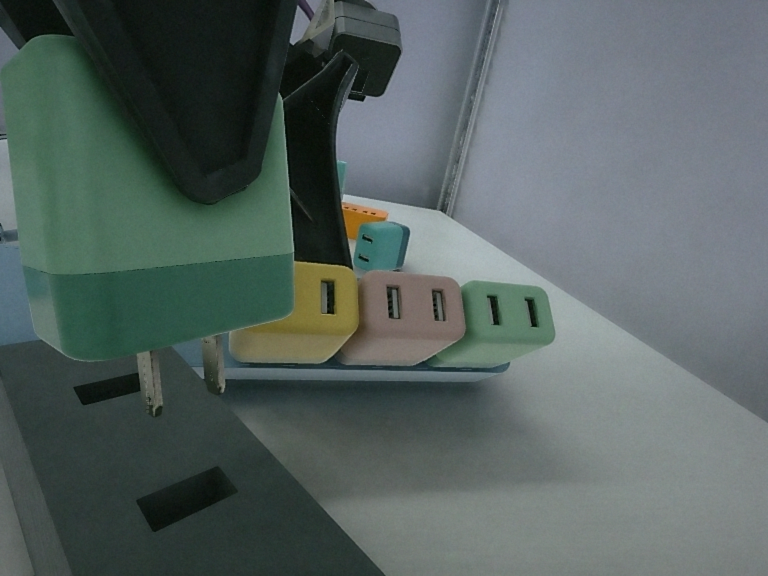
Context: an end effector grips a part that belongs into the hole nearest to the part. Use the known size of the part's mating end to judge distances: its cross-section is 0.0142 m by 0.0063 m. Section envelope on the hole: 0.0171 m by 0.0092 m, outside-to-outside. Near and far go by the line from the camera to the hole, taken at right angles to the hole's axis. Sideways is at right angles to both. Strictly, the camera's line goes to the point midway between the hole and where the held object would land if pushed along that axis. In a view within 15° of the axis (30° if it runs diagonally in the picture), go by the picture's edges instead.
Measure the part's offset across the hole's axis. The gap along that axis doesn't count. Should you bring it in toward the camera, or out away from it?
In toward the camera

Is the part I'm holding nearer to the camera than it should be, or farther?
It's farther than it should be.

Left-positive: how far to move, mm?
-1.7 mm

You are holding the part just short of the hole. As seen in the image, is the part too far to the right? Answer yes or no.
No

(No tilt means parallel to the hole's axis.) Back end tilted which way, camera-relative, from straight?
Away from the camera.

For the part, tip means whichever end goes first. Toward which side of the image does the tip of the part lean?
Right

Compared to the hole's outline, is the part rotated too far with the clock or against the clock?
against

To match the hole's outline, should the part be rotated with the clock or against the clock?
with

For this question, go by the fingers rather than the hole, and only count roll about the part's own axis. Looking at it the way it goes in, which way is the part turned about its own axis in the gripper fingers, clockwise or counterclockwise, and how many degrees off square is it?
9° counterclockwise

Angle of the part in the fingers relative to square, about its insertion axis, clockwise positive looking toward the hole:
-9°

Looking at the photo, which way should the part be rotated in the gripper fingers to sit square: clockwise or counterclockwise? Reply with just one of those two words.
clockwise
